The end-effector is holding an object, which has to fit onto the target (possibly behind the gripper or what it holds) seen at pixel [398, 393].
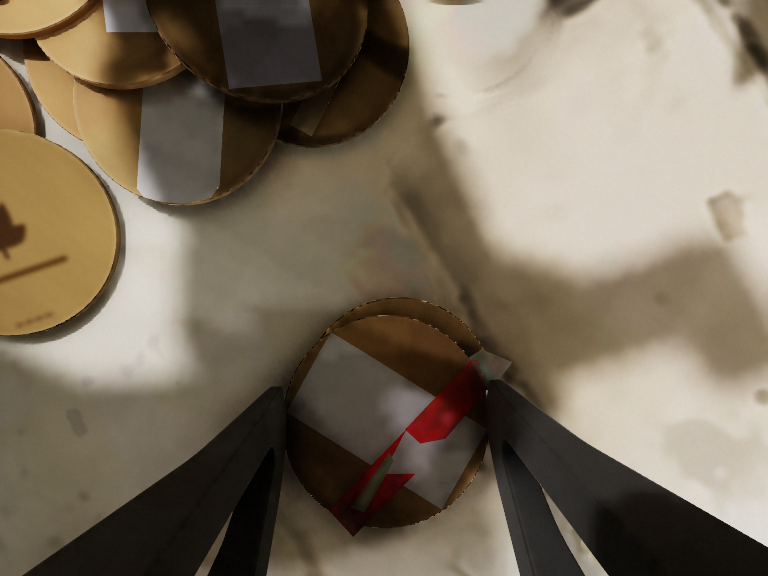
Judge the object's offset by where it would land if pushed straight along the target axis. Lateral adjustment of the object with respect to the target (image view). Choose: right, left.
Right
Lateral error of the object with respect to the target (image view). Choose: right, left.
Left
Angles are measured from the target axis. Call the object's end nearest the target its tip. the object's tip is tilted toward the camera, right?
no
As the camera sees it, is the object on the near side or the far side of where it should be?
the far side
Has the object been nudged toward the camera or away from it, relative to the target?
Away from it
